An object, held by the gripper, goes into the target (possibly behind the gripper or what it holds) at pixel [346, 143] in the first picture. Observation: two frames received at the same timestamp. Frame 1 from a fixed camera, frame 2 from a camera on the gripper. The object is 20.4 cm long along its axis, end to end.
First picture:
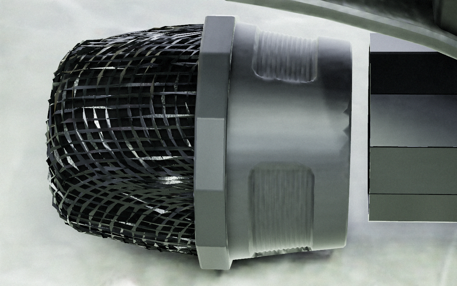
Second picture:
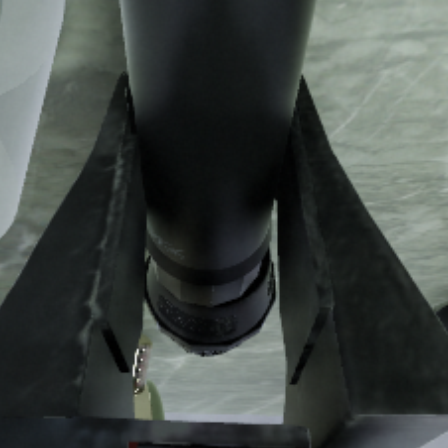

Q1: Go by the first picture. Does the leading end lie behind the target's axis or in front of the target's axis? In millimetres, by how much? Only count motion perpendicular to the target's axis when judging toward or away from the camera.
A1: 0 mm

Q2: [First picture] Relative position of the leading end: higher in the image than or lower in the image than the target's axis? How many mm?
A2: 3 mm higher

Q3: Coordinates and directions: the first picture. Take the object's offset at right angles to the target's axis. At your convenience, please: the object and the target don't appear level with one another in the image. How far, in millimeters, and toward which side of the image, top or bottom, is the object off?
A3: Toward the top, 3 mm

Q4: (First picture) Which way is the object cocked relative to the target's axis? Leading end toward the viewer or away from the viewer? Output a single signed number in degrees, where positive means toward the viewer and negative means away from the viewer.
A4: -1

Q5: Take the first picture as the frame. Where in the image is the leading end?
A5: (367, 128)

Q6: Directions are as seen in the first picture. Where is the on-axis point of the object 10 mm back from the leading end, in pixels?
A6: (418, 128)

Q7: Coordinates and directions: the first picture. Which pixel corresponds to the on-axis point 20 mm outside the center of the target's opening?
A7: (447, 146)

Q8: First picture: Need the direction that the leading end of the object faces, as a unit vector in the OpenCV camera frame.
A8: [-1.00, 0.01, 0.08]

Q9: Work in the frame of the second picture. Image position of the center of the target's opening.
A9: (212, 251)

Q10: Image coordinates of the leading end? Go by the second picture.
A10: (206, 251)

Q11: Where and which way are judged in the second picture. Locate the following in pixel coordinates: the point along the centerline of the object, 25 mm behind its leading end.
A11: (207, 216)

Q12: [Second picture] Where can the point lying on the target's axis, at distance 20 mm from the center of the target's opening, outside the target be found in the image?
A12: (214, 222)

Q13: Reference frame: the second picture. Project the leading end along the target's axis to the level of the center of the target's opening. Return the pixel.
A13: (205, 257)

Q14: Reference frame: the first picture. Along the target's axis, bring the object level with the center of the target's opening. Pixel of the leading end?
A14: (346, 128)

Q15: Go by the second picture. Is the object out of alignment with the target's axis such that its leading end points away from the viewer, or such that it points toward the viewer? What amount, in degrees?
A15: 2 degrees away

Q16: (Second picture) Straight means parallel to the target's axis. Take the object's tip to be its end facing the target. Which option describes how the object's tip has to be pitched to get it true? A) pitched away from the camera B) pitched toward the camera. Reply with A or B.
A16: B

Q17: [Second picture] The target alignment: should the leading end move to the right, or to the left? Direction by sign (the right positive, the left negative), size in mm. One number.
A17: 2
